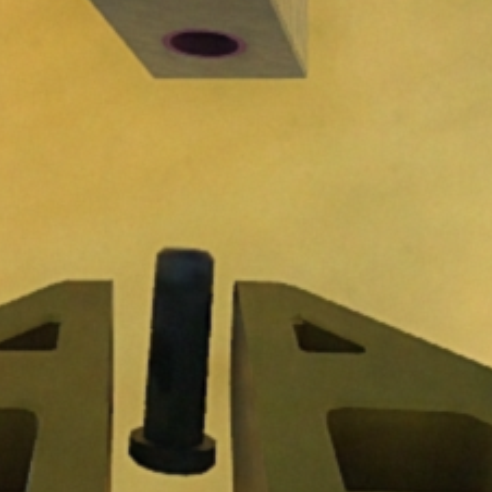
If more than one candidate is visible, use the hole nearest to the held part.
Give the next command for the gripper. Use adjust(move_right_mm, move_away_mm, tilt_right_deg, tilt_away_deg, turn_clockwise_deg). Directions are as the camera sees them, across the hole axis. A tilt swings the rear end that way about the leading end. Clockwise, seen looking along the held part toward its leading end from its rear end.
adjust(0.5, -4.4, 0, -14, 0)
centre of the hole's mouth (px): [204, 44]
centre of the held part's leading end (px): [186, 249]
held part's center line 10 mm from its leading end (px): [177, 374]
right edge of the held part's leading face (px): [215, 252]
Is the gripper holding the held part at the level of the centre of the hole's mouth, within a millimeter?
no
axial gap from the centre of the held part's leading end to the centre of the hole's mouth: 17.3 mm
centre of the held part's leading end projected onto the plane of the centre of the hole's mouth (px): [197, 59]
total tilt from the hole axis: 14°
